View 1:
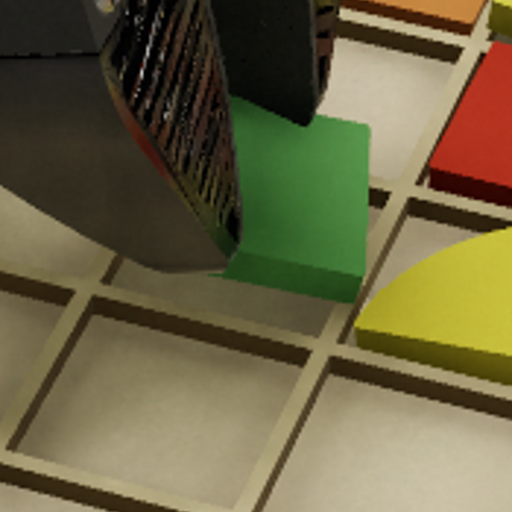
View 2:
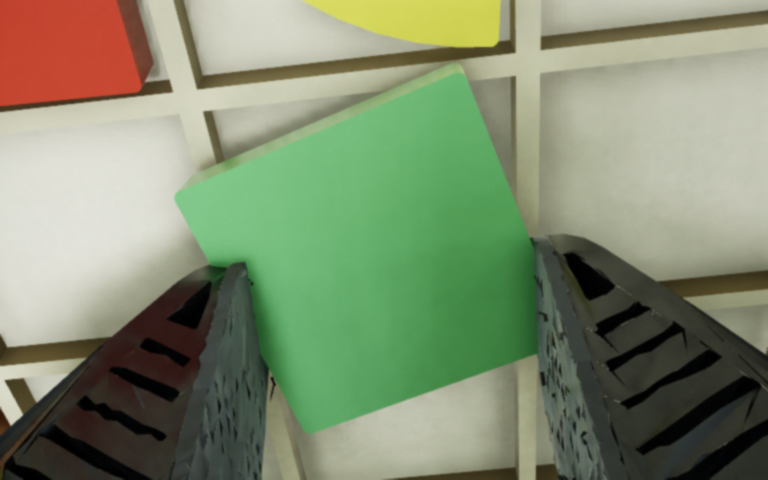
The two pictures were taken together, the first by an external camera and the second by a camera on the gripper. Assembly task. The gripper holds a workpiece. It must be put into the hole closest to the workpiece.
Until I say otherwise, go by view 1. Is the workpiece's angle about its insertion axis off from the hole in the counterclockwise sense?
Yes.

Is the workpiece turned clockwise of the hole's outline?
No.

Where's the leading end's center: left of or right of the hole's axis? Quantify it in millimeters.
right, 0.4 mm

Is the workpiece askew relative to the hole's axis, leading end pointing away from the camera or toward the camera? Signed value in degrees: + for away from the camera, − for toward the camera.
3

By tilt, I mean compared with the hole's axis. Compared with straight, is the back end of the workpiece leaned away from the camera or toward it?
Toward the camera

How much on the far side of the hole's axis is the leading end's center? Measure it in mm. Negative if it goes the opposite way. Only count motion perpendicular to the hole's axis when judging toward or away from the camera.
-0.5

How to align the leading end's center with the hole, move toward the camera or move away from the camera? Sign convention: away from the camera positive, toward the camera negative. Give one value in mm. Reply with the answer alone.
0.5

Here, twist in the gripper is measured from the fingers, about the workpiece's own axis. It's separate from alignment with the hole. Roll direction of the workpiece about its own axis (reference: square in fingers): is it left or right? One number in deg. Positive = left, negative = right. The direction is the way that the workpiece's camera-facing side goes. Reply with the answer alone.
-18

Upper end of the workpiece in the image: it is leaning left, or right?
right
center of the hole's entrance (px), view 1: (247, 237)
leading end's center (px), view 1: (251, 205)
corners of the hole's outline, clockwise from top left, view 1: (179, 140), (394, 191), (319, 339), (97, 283)
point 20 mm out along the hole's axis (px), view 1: (249, 108)
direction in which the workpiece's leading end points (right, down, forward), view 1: [-0.23, 0.70, 0.67]
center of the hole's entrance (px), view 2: (375, 222)
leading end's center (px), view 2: (378, 249)
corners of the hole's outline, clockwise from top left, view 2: (200, 109), (517, 74), (519, 315), (262, 340)
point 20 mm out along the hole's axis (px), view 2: (379, 364)
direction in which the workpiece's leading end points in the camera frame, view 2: [0.02, -0.37, 0.93]
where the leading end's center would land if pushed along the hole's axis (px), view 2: (377, 217)
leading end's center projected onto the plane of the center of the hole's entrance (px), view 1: (251, 239)

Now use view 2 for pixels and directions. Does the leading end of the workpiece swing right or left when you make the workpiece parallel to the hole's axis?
left

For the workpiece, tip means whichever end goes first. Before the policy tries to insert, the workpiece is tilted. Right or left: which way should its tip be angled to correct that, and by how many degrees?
Left, 3 degrees

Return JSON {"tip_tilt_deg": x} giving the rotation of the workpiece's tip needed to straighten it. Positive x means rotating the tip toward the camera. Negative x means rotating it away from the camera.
{"tip_tilt_deg": 13}

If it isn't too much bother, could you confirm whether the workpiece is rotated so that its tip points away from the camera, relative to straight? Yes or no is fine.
Yes
